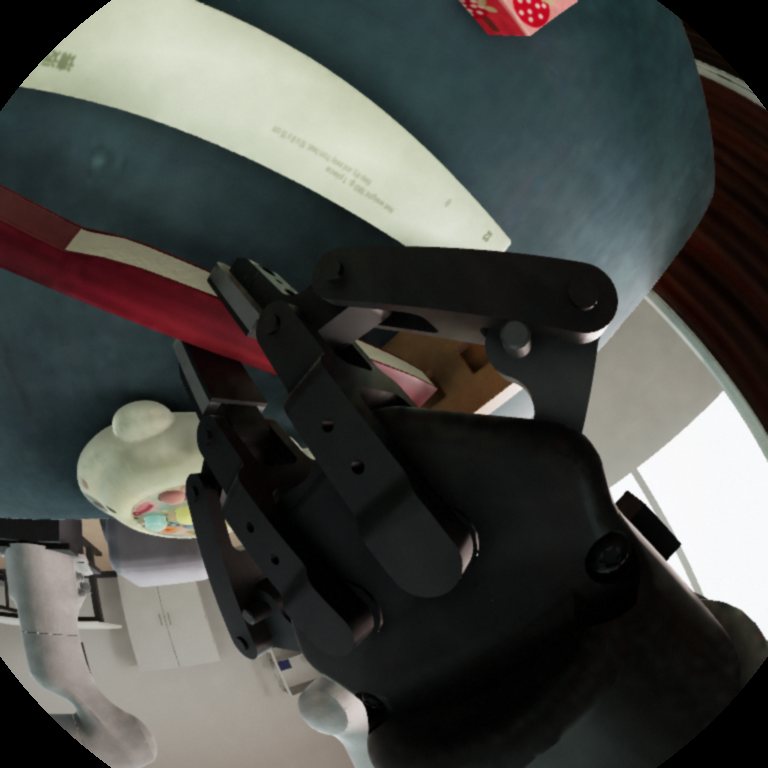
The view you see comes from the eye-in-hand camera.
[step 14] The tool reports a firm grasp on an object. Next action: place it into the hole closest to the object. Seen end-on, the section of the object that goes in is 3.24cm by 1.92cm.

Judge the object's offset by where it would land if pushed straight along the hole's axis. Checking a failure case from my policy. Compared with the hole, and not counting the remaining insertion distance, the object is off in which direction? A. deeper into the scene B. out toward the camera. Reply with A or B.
B

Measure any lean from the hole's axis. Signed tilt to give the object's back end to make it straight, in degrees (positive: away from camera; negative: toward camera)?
+2°

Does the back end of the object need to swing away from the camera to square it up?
Yes

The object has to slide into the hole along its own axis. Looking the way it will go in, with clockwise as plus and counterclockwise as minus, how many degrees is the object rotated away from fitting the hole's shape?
-8°

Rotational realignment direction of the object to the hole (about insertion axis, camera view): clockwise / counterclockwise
clockwise

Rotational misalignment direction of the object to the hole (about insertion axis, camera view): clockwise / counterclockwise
counterclockwise
